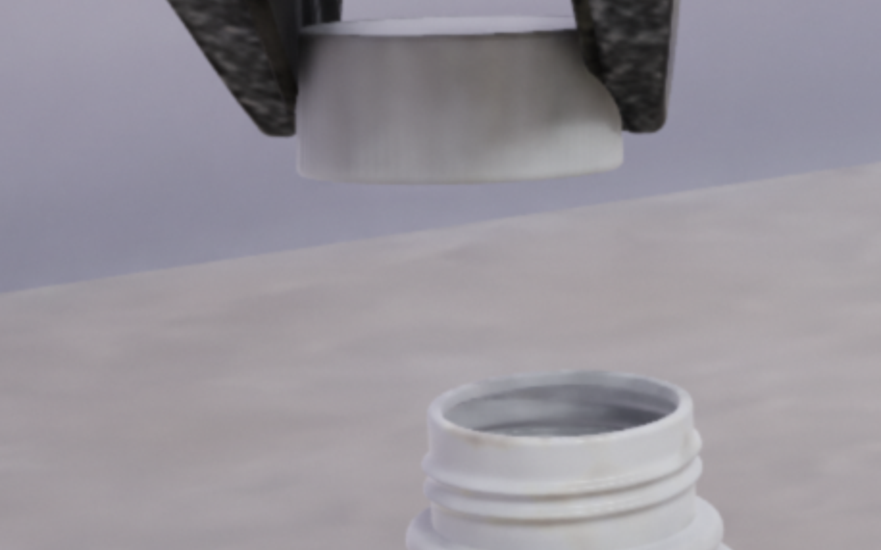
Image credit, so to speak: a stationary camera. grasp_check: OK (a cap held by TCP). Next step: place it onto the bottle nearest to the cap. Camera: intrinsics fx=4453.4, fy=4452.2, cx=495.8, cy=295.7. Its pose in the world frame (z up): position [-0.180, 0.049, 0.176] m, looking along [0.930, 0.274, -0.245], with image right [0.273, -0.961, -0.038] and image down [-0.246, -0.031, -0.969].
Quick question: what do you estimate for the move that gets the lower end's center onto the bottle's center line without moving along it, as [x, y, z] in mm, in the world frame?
[12.5, -4.9, 0.0]
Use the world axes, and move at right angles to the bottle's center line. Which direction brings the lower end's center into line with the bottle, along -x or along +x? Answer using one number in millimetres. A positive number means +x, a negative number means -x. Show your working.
Move right ≈ 8.2 mm, along [0.28, -0.96, 0.00]
Move to the far side ≈ 10.6 mm, along [0.96, 0.28, 0.00]
x: 8.2 × 0.28 + 10.6 × 0.96 = 12.5 mm
=> 12.5
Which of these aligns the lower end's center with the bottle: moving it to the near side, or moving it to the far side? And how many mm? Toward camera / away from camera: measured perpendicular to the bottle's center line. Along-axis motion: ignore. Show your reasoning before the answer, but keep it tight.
Lower end at [459, 168], bottle at [559, 403]
Gap along the axis ≈ 24.8 mm
Pushed straight on, it lands at [471, 439]
Its miss has a component of 32.0 px to the near side
Scale that way ≈ 3.01 px/mm
Offset = 32.0 / 3.01 = 10.6 mm
=> far side, 10.6 mm
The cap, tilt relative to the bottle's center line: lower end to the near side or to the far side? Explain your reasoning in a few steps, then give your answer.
If it were straight, the cap would be seen about 77° from end-on
It's seen about 85° from end-on
Its top leans 85 - 77 = 8° to the far side, so its lower end points to the near side
=> near side
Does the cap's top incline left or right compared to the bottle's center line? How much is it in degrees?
right, 1°
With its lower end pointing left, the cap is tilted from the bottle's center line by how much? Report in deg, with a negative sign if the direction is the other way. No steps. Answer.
1
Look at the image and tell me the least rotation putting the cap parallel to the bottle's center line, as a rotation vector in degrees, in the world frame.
[1, -7, 0]
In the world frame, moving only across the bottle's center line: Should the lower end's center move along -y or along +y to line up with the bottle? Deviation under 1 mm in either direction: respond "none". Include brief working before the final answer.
Move right ≈ 8.2 mm, along [0.28, -0.96, 0.00]
Move to the far side ≈ 10.6 mm, along [0.96, 0.28, 0.00]
y: 8.2 × -0.96 + 10.6 × 0.28 = -4.9 mm
=> -y
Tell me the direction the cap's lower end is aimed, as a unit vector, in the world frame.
[-0.12, -0.02, -0.99]
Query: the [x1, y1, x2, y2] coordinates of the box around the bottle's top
[426, 368, 692, 440]
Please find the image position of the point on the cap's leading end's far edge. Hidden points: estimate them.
[460, 153]
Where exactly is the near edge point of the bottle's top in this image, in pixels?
[562, 440]
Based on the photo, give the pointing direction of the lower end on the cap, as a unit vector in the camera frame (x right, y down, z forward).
[0.03, 0.99, 0.12]
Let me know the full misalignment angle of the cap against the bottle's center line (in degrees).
7°
